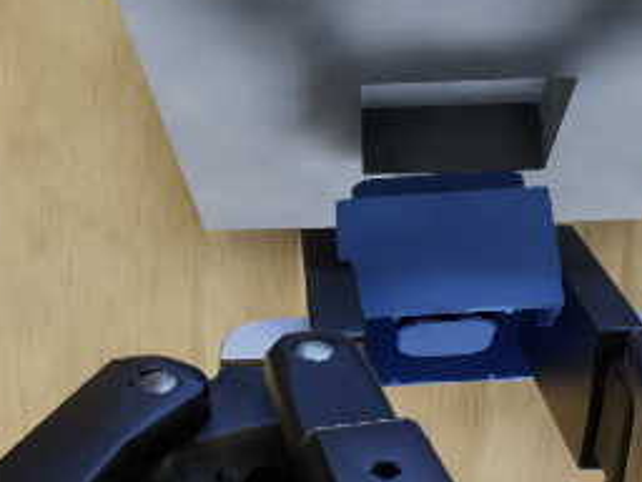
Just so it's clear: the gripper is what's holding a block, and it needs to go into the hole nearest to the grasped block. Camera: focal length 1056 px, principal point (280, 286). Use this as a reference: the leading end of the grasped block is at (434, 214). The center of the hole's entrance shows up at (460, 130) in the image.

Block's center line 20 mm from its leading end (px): (445, 327)
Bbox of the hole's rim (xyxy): [361, 76, 578, 175]
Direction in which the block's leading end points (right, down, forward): [-0.02, -0.91, 0.42]
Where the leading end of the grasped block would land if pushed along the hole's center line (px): (430, 133)
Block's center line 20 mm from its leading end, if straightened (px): (439, 332)
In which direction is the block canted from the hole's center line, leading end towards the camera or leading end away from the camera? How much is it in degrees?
Away, 5.6 degrees
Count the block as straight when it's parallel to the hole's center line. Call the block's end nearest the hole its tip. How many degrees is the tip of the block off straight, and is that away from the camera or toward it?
5.6°, away from the camera
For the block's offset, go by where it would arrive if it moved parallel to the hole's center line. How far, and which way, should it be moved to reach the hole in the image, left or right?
5 mm right
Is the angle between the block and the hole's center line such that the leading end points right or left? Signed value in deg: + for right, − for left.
-2.6
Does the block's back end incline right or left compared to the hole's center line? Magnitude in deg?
Right, 2.6 degrees
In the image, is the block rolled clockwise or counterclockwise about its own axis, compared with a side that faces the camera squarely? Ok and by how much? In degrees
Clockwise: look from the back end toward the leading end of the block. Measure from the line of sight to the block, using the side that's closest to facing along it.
Clockwise, 4.9 degrees
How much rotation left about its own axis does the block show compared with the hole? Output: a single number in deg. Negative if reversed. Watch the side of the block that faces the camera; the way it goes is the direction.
0.7
